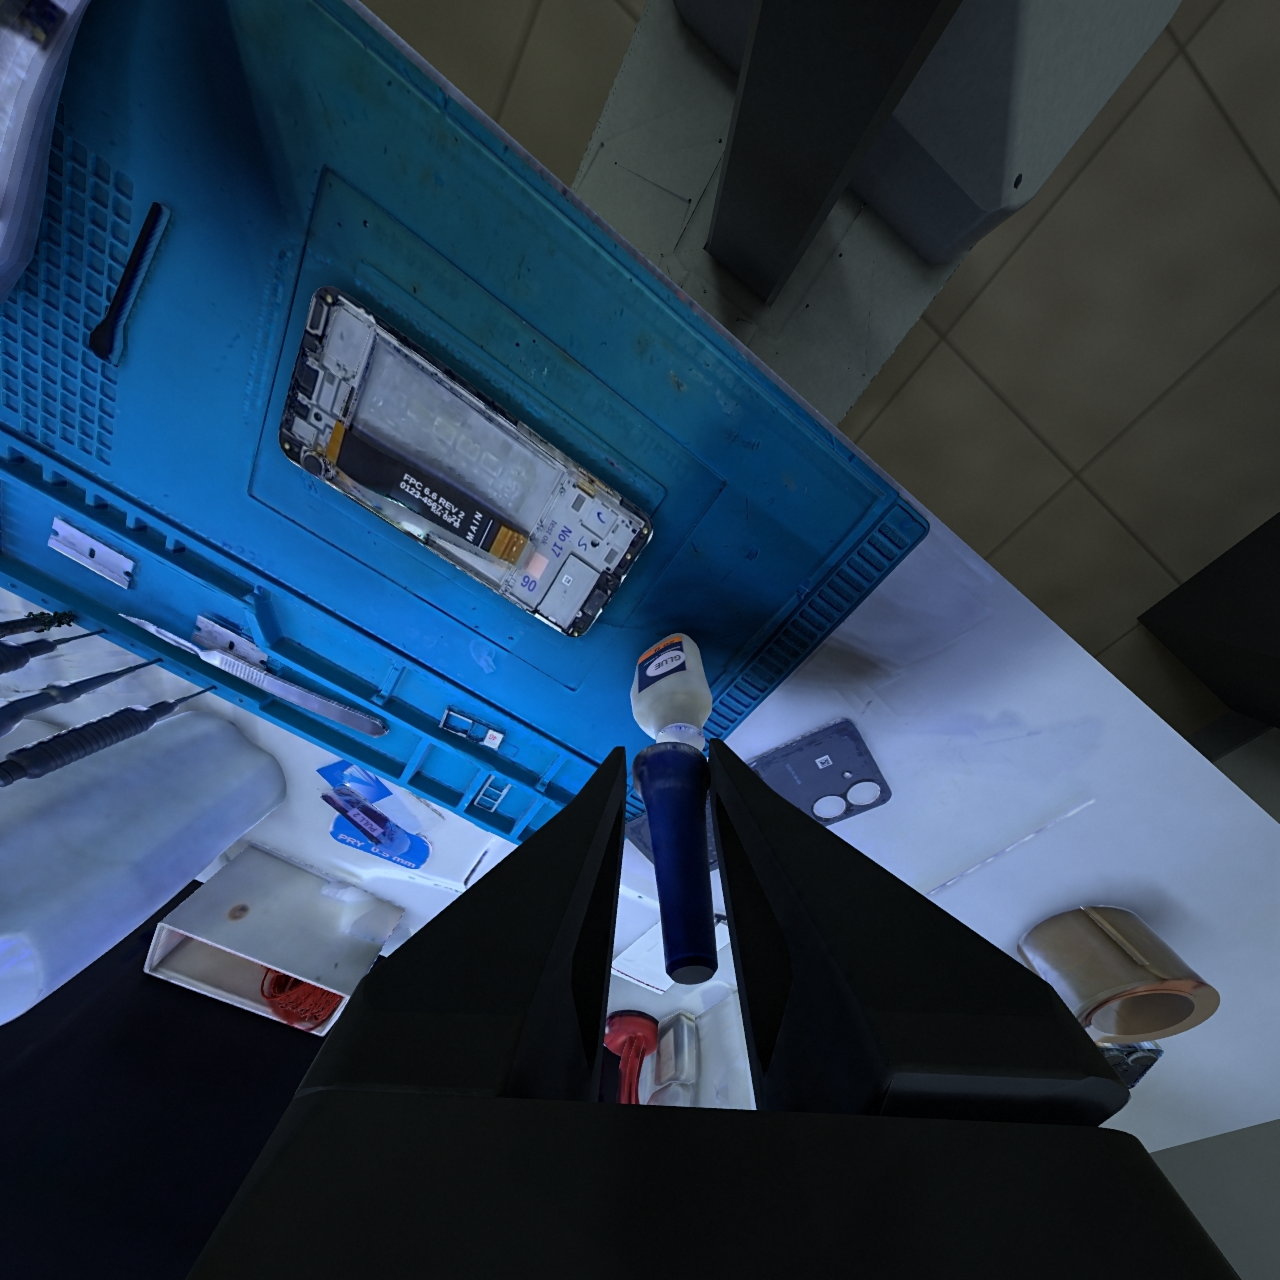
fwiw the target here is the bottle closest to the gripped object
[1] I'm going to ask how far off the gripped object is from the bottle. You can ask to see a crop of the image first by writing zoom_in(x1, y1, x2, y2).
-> zoom_in(420, 540, 960, 1080)
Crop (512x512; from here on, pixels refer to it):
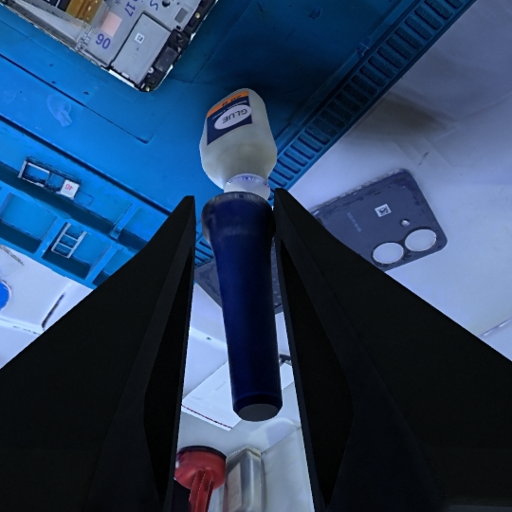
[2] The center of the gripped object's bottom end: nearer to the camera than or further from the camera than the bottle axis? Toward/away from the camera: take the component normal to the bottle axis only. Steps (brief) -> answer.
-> Leading end at [236, 215], bottle at [246, 191]
Gap along the axis ≈ 23.9 mm
Pushed straight on, it lands at [235, 170]
Its miss has a component of 21.7 px nearer to the camera
Scale that way ≈ 2.17 px/mm
Offset = 21.7 / 2.17 = 10.0 mm
So: Nearer
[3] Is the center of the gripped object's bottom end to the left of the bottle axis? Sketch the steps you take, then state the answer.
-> Leading end at [236, 215], bottle at [246, 191]
Gap along the axis ≈ 23.9 mm
Pushed straight on, it lands at [235, 170]
Its miss has a component of 10.4 px to the left
Scale that way ≈ 2.63 px/mm
Offset = 10.4 / 2.63 = 4.0 mm
So: Yes
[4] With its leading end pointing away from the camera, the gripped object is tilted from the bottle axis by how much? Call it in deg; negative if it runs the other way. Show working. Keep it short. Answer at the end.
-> If it were straight, the gripped object would be seen about 42° from end-on
It's seen about 48° from end-on
Its rear end leans 48 - 42 = 6° further from the camera, so its leading end points nearer to the camera
So: -6
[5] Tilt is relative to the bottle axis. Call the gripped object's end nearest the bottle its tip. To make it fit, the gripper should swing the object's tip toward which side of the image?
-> Right
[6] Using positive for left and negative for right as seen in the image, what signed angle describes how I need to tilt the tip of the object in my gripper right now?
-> -3°
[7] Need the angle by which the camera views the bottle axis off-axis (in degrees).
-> 38°
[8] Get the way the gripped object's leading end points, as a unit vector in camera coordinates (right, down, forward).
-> [-0.02, -0.48, 0.88]
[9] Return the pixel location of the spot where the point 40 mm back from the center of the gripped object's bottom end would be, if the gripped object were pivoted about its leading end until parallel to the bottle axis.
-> [242, 349]
